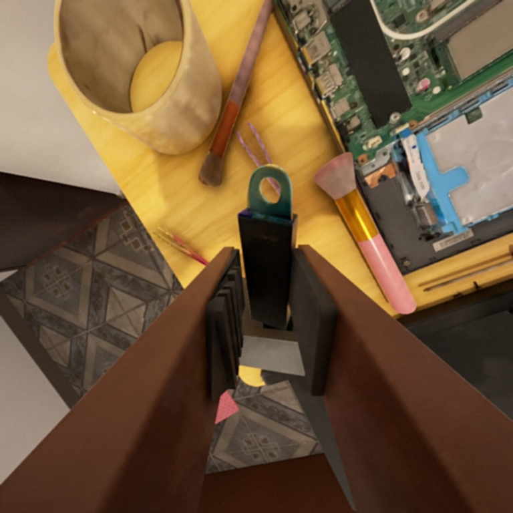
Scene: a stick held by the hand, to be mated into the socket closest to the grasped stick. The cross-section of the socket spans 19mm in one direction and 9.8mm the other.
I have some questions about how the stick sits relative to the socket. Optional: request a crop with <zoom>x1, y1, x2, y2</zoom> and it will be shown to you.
<zoom>120, 190, 320, 390</zoom>
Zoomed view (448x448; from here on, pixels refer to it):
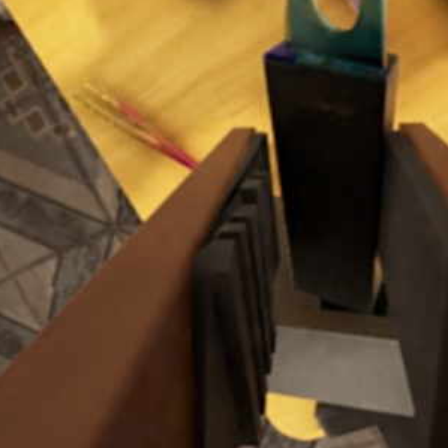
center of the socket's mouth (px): (352, 295)
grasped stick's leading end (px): (336, 286)
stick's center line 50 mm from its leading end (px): (336, 79)
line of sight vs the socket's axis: 35.1°
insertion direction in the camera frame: [0.06, 0.84, 0.55]
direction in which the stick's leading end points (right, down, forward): [0.05, 0.83, 0.55]
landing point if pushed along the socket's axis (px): (337, 317)
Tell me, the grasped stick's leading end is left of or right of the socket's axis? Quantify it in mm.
left, 3.8 mm
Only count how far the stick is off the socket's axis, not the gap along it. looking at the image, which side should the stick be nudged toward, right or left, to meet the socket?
right
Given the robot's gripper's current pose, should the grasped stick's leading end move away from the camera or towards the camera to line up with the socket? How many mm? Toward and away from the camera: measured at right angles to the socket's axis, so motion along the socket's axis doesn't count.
away, 6.4 mm
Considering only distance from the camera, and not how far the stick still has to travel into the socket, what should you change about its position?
Move it farther from the camera
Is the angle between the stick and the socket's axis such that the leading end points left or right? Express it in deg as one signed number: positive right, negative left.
-0.5
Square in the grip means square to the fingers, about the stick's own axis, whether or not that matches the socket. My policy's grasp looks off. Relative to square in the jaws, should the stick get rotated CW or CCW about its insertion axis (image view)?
CCW
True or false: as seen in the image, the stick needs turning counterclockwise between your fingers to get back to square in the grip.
True
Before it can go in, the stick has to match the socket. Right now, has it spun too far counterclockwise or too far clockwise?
clockwise
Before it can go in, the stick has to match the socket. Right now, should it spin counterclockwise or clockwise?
counterclockwise
